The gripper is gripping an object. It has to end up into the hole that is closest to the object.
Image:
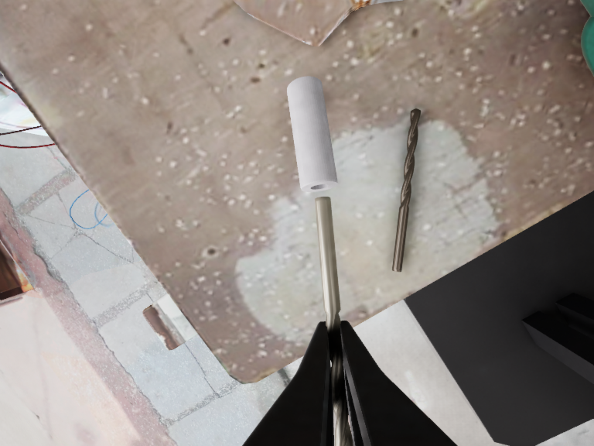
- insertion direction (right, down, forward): [-0.14, -0.98, 0.13]

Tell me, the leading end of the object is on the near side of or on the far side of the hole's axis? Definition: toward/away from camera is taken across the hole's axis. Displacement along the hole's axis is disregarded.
near side

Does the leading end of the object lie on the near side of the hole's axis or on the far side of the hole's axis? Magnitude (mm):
near side, 4 mm
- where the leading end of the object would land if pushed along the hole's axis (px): (320, 184)
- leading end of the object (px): (322, 198)
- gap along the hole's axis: 6 mm
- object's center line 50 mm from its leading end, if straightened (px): (342, 332)

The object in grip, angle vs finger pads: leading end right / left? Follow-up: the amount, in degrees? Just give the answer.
0°
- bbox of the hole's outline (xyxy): [310, 184, 328, 189]
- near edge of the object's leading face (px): (322, 196)
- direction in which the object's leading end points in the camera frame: [-0.07, -0.98, 0.17]
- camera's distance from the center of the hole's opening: 11.2 cm

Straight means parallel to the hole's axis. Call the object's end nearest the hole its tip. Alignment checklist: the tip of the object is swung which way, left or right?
right

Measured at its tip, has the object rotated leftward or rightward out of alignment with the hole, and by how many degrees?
Rightward, 3°
